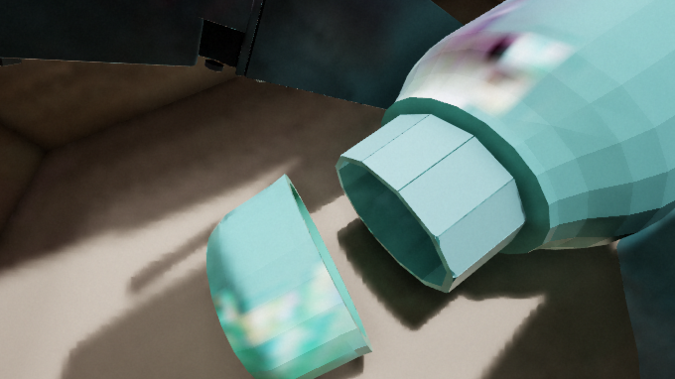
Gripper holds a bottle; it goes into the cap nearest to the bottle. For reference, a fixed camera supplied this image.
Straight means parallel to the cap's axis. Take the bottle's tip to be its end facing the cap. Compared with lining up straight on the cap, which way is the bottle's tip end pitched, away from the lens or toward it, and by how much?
Toward the lens, 6°

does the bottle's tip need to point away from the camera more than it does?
yes

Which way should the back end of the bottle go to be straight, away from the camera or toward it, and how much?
Toward the camera, 6 degrees.

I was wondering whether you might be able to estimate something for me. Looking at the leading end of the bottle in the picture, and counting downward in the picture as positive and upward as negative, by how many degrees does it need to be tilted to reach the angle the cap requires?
-9°
